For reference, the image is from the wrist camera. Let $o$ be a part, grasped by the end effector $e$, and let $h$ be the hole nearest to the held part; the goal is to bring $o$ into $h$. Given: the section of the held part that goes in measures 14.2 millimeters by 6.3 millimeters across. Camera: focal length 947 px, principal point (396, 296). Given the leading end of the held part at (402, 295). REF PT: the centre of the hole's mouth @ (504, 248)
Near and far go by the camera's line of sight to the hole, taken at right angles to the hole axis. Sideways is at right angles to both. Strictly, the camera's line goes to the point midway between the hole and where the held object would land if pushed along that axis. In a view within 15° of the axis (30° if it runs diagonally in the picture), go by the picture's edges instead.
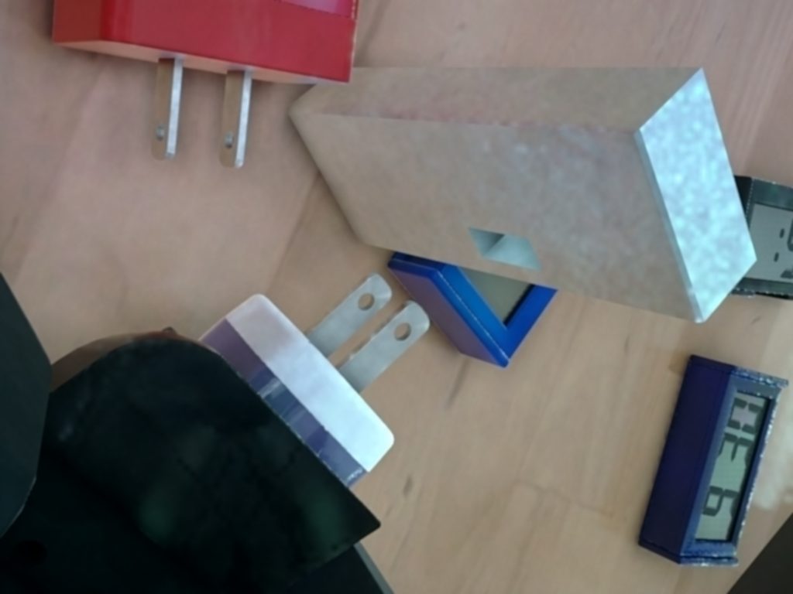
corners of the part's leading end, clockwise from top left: (373, 268), (415, 299), (433, 324), (391, 291)
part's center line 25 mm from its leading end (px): (289, 400)
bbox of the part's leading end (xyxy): [373, 268, 433, 324]
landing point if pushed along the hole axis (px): (477, 224)

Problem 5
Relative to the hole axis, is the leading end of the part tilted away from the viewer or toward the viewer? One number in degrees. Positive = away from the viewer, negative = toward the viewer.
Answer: -16

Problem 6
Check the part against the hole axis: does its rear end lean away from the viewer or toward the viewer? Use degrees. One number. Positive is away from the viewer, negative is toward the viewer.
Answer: 16

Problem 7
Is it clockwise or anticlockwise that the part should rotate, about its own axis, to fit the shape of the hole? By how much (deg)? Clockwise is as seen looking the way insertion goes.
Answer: anticlockwise, 3°

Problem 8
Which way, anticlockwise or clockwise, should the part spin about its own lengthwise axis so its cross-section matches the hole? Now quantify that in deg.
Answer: anticlockwise, 3°

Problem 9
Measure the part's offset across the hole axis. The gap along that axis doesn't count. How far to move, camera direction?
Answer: 0.9 mm toward the camera.

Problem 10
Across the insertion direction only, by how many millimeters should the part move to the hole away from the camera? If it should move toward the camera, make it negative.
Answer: -0.9 mm

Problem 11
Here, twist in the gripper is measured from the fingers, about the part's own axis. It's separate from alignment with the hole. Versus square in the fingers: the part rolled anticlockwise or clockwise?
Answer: clockwise
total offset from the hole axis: 6.2 mm
